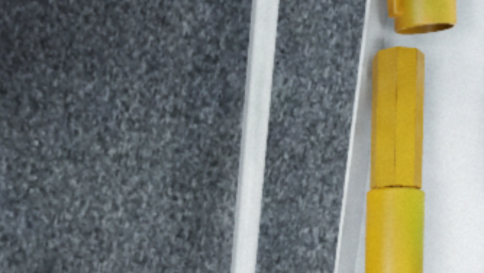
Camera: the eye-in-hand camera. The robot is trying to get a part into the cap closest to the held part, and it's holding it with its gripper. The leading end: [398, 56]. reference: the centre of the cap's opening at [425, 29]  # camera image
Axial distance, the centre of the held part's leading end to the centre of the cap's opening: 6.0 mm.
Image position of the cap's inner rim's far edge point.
[424, 33]
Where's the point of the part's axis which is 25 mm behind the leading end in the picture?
[396, 149]
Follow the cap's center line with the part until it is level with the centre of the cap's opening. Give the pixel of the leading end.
[397, 32]
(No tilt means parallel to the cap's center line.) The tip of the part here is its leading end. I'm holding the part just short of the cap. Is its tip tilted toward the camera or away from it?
Away from the camera.
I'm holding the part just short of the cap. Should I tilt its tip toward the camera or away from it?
Toward the camera.
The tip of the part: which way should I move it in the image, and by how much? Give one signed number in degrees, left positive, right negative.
3°
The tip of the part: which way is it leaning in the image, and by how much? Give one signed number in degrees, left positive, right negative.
-3°
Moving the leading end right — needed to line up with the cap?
yes
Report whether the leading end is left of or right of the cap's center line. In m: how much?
0.007 m left
